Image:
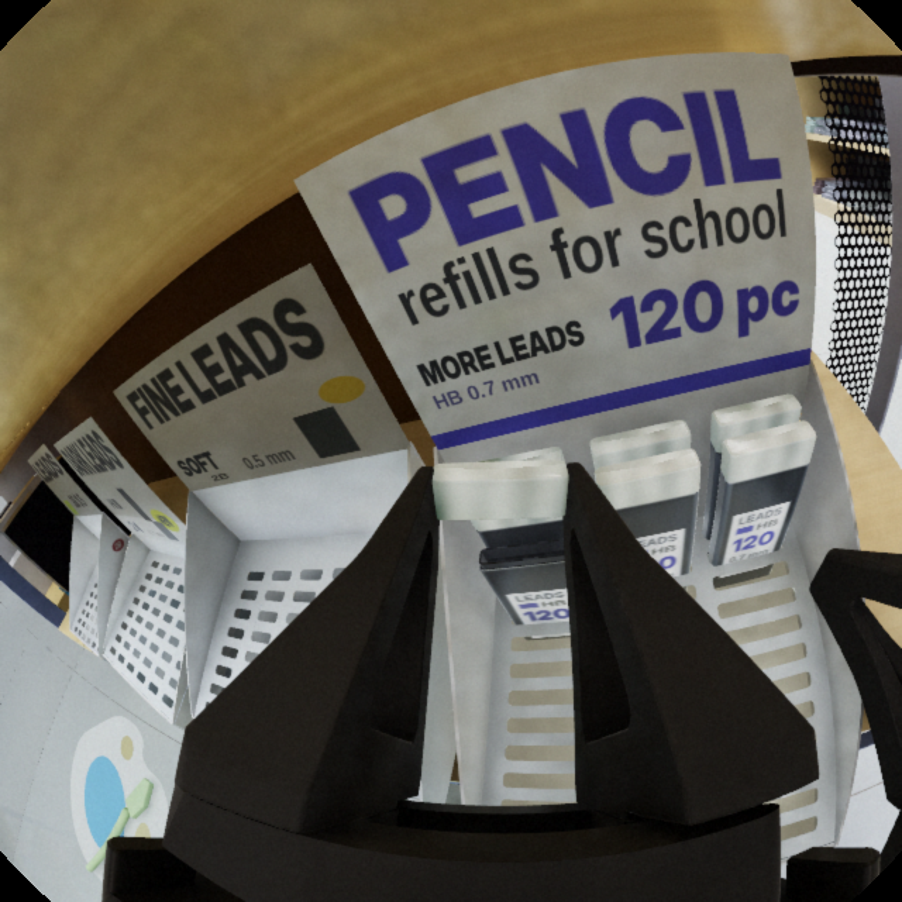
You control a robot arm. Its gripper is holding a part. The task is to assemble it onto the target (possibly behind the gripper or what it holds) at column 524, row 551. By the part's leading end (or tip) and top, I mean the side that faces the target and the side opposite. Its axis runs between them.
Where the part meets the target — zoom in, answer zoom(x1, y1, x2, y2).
zoom(400, 350, 680, 630)
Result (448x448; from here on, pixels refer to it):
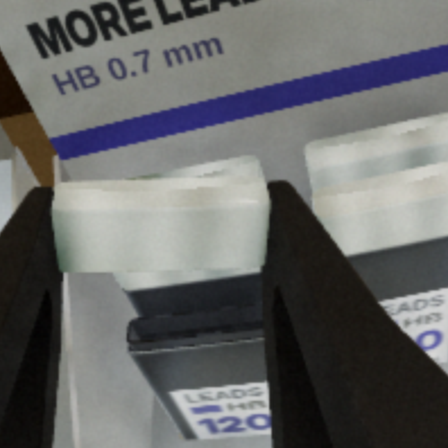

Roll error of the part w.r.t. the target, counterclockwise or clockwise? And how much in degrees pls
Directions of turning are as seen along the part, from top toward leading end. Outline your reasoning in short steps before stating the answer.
Across its leading end, its midline runs from [58, 258] to [264, 252]
Matched to the target, that would run from [60, 251] to [265, 259]
So it's rolled about 6° counterclockwise
So: 6° counterclockwise

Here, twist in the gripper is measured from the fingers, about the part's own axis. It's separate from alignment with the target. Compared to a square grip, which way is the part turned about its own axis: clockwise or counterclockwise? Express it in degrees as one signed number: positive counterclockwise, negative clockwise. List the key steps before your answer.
Across its leading end, its midline runs from [58, 258] to [264, 252]
Square in the fingers, that would run from [58, 258] to [264, 252]
So it's rolled about 0°
So: 0

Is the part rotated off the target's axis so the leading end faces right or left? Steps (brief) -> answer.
Leading end at [161, 255]
10 mm back along its center line: [159, 202]
If it were straight, that would be at [141, 213]
The difference has a component of 20.9 px right
At about 6.89 px/mm, that's 20.9 / 6.89 = 3.0 mm
Its top leans asin(3.0 / 10) = 17° that way, so its leading end points left
So: left

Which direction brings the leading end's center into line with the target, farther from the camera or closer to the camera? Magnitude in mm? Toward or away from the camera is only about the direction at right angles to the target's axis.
9.4 mm farther

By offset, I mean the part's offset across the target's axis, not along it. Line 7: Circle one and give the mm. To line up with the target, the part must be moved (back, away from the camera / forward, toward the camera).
Back, away from the camera, 9.4 mm

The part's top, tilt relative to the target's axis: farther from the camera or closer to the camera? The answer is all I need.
farther

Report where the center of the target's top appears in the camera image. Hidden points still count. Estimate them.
[198, 323]

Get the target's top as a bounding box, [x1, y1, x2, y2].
[126, 300, 273, 344]

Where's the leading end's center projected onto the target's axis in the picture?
[150, 215]

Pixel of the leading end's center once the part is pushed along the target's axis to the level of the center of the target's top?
[209, 361]
